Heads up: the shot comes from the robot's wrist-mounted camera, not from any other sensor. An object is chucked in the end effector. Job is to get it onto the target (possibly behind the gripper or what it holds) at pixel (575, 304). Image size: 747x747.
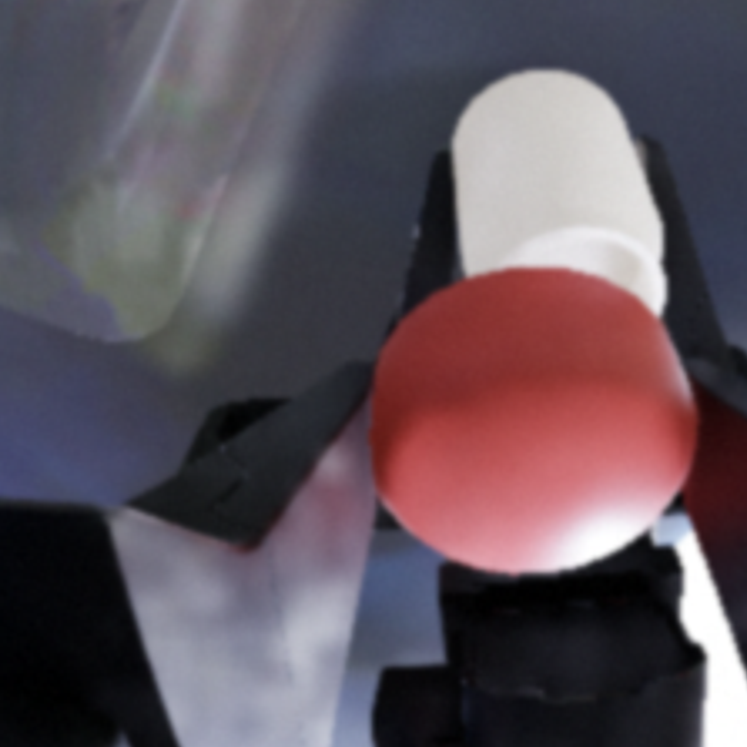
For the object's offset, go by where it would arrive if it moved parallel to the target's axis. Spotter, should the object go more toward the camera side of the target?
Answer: No
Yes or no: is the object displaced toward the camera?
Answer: Yes
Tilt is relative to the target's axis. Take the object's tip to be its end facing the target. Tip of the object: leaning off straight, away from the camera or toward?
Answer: Away
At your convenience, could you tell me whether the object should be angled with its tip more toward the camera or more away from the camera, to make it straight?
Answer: Toward
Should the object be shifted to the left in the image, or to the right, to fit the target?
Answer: It should be shifted to the right.
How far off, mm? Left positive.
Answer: 10 mm
